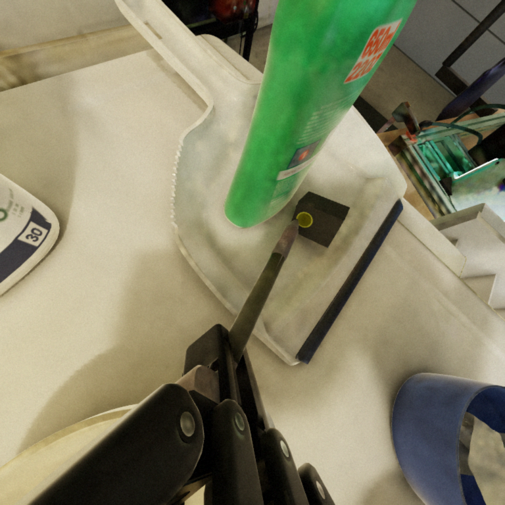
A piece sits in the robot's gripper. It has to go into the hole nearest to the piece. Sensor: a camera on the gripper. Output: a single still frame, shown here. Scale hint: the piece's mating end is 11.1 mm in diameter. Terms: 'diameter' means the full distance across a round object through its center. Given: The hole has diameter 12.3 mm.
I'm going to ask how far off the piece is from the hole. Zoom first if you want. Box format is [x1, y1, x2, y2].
[240, 170, 340, 270]
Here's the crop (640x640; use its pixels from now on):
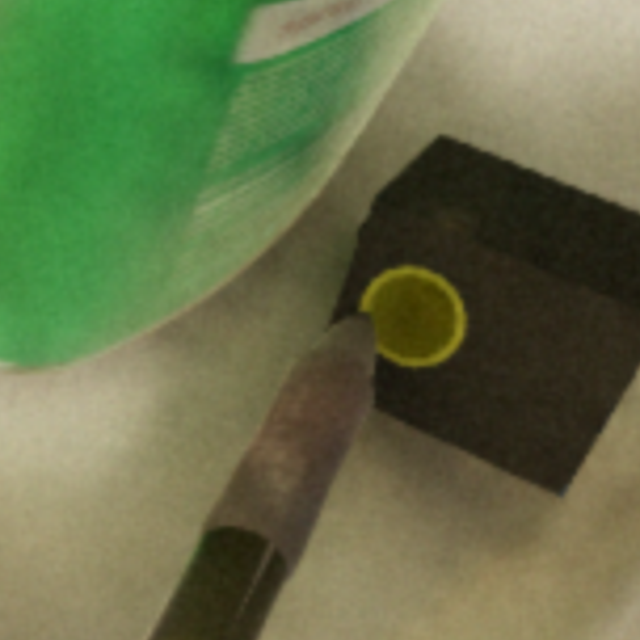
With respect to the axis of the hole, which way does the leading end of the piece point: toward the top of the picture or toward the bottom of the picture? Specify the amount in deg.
7 degrees up
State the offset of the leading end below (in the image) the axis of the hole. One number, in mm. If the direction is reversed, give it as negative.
-2.6
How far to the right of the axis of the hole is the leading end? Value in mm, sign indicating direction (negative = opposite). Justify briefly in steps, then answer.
Leading end at (363, 319), hole at (411, 317)
Gap along the axis ≈ 8.7 mm
Pushed straight in, it lands at (386, 293)
Its miss has a component of 29.3 px left
Scale that way ≈ 7.33 px/mm
Offset = 29.3 / 7.33 = 4.0 mm
=> -4.0
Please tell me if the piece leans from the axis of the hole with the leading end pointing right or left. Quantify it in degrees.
6 degrees left
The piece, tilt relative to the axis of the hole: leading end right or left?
left
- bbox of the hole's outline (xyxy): [367, 274, 457, 359]
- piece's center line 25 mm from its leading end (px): (306, 432)
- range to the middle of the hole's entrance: 17.0 cm
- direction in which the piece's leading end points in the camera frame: [0.42, -0.64, 0.64]
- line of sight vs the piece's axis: 35 degrees
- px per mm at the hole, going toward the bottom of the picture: 6.8
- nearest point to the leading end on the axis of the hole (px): (389, 344)
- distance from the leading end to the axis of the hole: 4.8 mm
